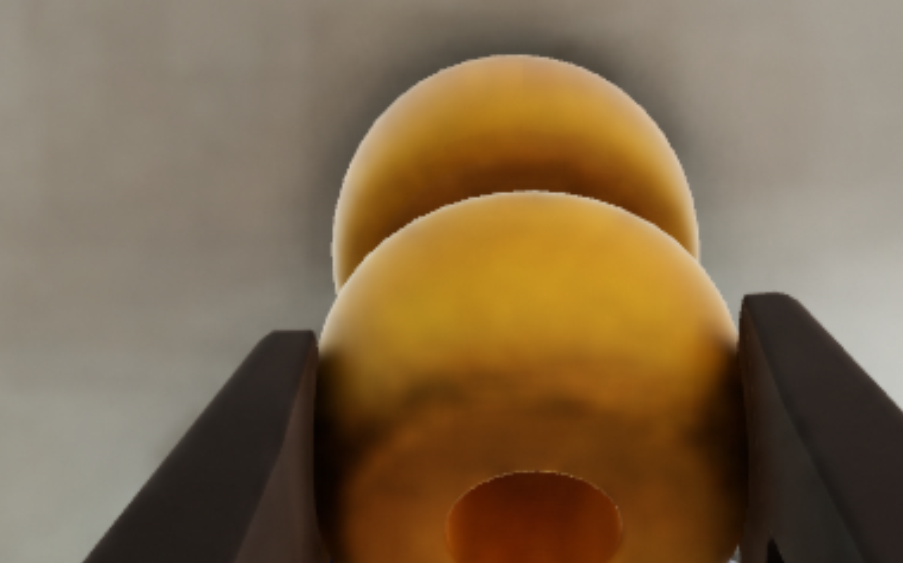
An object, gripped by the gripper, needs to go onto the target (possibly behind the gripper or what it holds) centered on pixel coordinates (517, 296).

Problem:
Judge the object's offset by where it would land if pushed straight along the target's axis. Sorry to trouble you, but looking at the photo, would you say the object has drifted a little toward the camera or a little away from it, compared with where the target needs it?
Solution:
toward
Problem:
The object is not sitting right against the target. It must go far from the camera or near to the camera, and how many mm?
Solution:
Far from the camera, by 2.8 mm.
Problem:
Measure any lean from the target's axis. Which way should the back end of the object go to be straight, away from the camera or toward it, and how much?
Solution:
Toward the camera, 14 degrees.
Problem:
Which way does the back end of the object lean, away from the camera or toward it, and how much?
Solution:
Away from the camera, 14 degrees.
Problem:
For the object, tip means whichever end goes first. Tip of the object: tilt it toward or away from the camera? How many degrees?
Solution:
Away, 14°
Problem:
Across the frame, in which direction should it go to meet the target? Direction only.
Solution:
left
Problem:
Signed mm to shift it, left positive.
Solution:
0.6 mm
